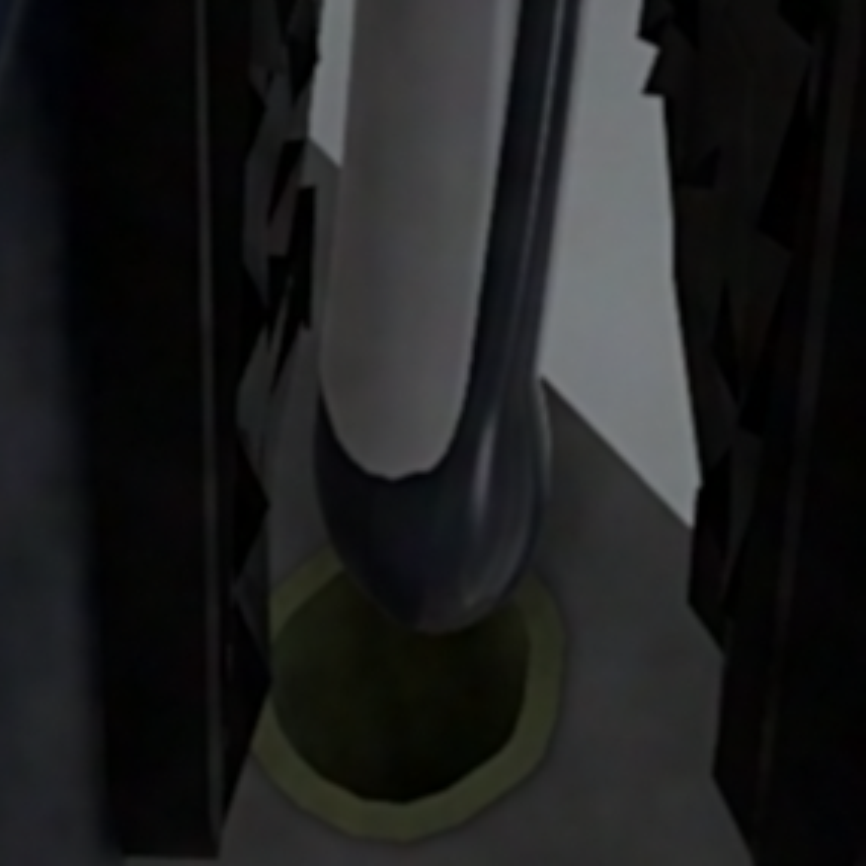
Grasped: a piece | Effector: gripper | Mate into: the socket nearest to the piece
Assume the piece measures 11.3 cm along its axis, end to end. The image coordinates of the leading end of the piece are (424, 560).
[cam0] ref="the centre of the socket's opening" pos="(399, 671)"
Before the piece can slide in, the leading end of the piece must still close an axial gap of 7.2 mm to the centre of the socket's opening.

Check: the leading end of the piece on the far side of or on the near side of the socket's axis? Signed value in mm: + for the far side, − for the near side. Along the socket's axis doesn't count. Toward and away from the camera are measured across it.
-1
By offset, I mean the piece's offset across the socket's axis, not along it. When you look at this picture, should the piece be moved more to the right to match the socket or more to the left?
left
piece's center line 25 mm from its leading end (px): (450, 105)
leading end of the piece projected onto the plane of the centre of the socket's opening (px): (451, 666)
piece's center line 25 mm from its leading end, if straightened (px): (316, 136)
